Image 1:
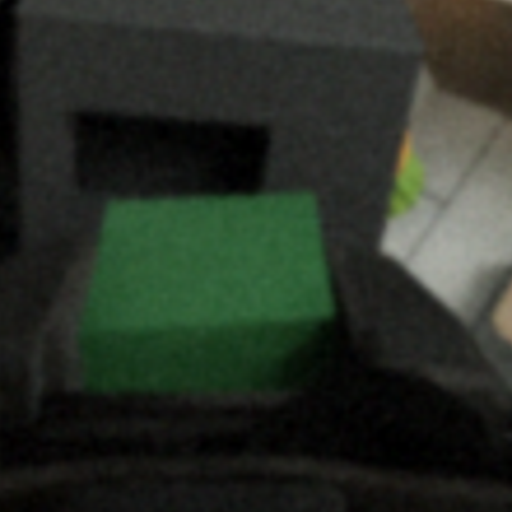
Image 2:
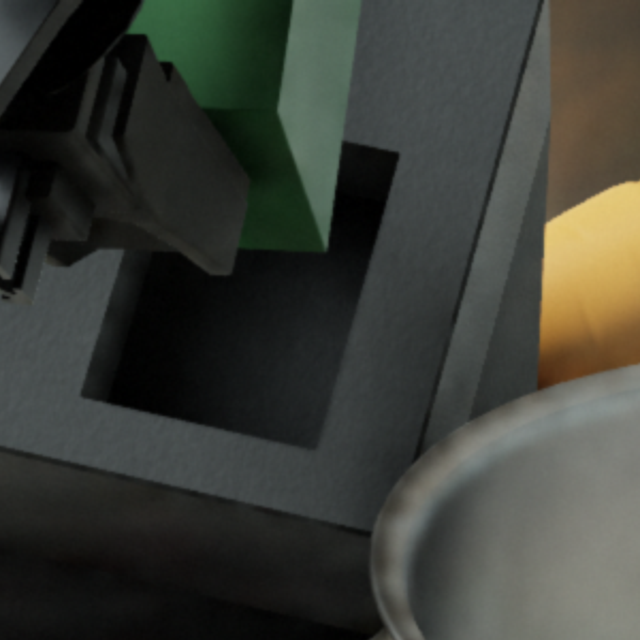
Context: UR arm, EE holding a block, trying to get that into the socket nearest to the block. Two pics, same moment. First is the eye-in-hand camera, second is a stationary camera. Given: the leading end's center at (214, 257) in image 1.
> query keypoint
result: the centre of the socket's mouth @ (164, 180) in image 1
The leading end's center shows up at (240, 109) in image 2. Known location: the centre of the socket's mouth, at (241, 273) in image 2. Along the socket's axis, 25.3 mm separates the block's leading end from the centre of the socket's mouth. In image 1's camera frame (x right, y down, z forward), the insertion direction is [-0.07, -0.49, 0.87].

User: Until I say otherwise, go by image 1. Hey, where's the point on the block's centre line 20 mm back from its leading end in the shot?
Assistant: (213, 323)
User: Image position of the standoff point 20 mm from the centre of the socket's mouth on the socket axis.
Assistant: (157, 239)
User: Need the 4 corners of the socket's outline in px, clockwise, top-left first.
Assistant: (63, 109), (272, 126), (256, 245), (62, 232)
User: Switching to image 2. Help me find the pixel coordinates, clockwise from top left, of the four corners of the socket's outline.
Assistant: (169, 103), (400, 152), (316, 451), (79, 396)
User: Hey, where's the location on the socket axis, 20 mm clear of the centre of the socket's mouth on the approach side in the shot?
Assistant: (228, 209)
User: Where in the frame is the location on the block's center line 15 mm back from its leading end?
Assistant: (219, 52)
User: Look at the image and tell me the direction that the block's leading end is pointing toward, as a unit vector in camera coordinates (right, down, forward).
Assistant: [0.19, 0.39, 0.90]
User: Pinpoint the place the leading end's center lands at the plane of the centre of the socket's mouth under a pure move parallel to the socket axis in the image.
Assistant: (256, 195)
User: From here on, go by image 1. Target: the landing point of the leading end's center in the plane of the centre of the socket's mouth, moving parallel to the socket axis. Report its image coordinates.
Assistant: (217, 180)
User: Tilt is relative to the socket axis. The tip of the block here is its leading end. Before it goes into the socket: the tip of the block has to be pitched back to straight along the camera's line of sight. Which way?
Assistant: Toward the lens
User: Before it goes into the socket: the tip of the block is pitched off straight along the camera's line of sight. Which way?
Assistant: Away from the lens
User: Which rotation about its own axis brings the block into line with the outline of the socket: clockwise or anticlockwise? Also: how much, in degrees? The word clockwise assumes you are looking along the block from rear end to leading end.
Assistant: 8 deg clockwise
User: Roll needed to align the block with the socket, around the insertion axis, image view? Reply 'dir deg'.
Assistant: cw 8
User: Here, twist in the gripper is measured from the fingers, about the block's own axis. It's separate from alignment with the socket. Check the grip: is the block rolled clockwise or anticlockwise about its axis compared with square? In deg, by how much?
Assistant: 5 deg anticlockwise
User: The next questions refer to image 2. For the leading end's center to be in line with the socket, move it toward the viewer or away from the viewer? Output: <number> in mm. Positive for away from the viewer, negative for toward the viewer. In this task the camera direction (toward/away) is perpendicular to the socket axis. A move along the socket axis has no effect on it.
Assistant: -10
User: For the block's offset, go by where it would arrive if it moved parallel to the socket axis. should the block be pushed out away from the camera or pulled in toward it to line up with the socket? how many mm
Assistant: pulled in toward the camera, 10 mm
